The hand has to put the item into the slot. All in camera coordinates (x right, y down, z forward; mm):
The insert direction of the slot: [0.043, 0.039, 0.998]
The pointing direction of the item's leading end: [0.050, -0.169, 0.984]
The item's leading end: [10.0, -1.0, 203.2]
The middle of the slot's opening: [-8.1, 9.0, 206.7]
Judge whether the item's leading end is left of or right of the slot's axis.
Right

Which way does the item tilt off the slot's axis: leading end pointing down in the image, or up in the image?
Up

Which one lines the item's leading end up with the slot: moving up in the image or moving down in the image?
Down
